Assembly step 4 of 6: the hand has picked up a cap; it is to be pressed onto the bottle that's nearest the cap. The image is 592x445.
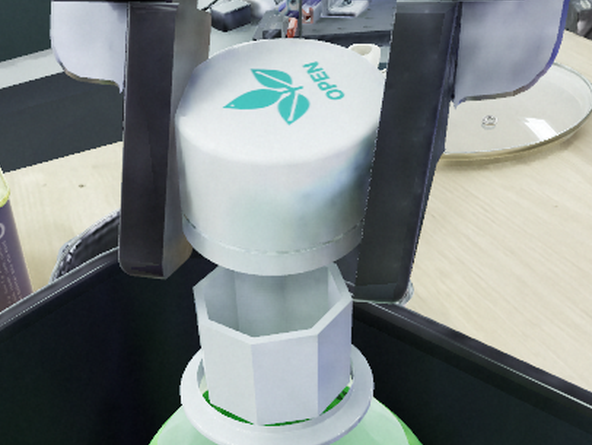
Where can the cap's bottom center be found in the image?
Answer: (274, 209)
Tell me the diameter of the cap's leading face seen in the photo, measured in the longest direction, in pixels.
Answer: 193
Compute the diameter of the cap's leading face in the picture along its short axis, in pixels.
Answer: 124
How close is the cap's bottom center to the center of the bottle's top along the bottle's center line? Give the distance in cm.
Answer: 0.84 cm
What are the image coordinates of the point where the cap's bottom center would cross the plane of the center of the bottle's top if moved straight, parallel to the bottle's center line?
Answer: (276, 254)
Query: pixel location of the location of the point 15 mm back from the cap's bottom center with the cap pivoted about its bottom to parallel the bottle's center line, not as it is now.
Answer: (270, 120)
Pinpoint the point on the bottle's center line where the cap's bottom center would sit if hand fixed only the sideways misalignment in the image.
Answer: (266, 248)
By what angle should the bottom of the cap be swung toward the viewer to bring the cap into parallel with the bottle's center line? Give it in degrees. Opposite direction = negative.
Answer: +10
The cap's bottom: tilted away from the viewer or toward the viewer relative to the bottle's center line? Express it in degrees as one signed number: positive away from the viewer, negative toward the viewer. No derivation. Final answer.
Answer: +10
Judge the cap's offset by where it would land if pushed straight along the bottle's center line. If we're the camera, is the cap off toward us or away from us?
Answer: away from us
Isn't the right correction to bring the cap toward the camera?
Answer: Yes
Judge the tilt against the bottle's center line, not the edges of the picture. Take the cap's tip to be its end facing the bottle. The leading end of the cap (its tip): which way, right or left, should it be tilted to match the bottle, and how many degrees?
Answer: Right, 3°
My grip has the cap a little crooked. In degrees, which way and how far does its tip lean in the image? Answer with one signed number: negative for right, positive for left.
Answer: 3°
